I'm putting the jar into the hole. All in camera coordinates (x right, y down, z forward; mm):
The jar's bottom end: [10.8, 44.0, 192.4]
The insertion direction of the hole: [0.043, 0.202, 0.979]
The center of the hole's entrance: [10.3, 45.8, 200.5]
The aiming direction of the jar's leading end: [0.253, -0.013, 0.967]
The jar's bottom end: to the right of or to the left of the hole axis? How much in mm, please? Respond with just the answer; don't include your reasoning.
0.8 mm right

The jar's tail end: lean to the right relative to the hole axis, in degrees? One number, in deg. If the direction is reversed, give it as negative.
-12

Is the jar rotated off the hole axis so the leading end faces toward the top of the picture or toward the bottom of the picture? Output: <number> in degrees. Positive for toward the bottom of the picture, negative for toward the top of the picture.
-12
